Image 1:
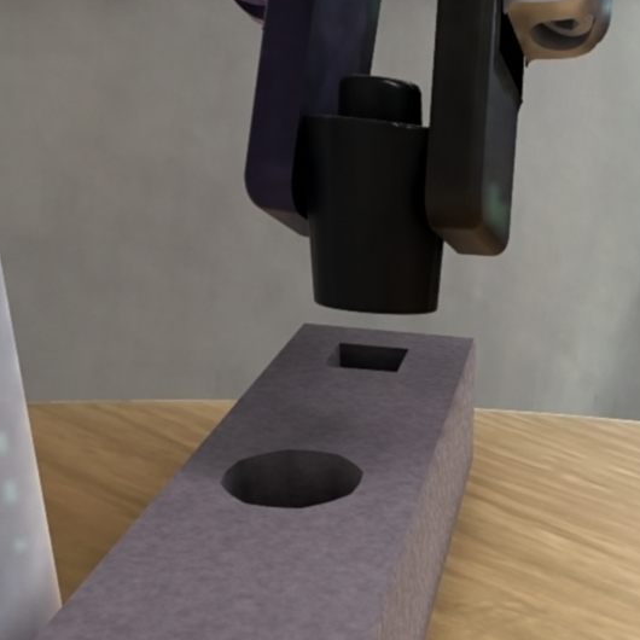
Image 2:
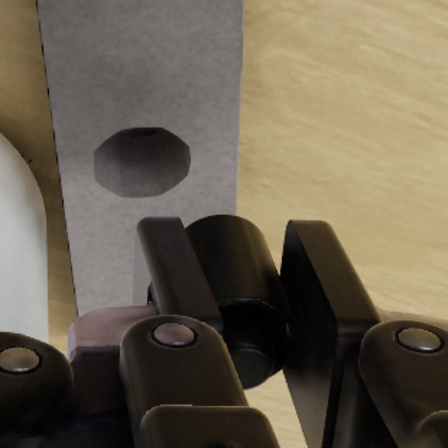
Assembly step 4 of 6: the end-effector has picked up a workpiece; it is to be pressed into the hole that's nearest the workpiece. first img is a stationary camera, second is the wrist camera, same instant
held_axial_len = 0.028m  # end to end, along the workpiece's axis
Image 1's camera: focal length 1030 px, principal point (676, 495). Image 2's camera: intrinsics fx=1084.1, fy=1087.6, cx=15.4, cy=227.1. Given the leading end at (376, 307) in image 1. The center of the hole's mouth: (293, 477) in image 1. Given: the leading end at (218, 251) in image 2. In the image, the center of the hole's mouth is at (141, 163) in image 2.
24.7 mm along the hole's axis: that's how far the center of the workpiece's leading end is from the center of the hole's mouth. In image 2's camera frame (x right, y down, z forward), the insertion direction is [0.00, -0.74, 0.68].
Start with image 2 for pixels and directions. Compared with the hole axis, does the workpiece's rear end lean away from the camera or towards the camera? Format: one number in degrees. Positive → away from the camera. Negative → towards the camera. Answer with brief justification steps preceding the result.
Leading end at (218, 251)
20 mm back along its center line: (234, 332)
If it were straight, that would be at (234, 349)
The difference has a component of 14.5 px towards the camera
At about 3.88 px/mm, that's 14.5 / 3.88 = 3.7 mm
Its rear end leans asin(3.7 / 20) = 11° that way, so its leading end points away from the camera
Final answer: -11
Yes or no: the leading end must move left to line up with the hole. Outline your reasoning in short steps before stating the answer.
Leading end at (218, 251), hole at (141, 163)
Gap along the axis ≈ 24.7 mm
Pushed straight in, it lands at (202, 148)
Its miss has a component of 62.5 px right
Scale that way ≈ 5.53 px/mm
Offset = 62.5 / 5.53 = 11.3 mm
Final answer: Yes
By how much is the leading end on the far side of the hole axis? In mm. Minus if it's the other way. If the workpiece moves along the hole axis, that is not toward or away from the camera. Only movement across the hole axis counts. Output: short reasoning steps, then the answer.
Image 2: leading end at (218, 251), hole at (141, 163)
Image 1: leading end at (376, 307), hole at (293, 477)
Let g be the gap along the axis, d the offset away from image 2's camera, and s the offset to the right in image 2
s ≈ 11.3 mm
In image 2 it looks 15.8 mm out along the axis: 0.7 g + 0.71 d - 0.03 s = 15.8
In image 1 it looks 21.9 mm out along the axis: 0.9 g - 0.43 d - 0.09 s = 21.9
Solving: g = 24.7 mm, d = -1.6 mm
Final answer: -1.6
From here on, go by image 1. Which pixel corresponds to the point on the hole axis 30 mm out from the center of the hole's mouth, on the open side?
(281, 263)
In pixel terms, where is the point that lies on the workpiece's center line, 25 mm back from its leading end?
(380, 105)
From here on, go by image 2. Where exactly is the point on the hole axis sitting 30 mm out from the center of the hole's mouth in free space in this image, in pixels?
(154, 290)
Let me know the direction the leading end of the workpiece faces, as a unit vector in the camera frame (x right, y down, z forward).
[0.03, -0.60, 0.80]
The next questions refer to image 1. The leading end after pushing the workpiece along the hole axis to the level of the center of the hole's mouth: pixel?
(379, 475)
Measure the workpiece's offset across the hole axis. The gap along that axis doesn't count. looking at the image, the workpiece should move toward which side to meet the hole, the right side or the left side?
the left side
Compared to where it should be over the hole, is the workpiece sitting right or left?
right
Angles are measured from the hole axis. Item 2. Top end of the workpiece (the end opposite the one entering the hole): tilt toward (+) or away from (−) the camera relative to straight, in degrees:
-11°
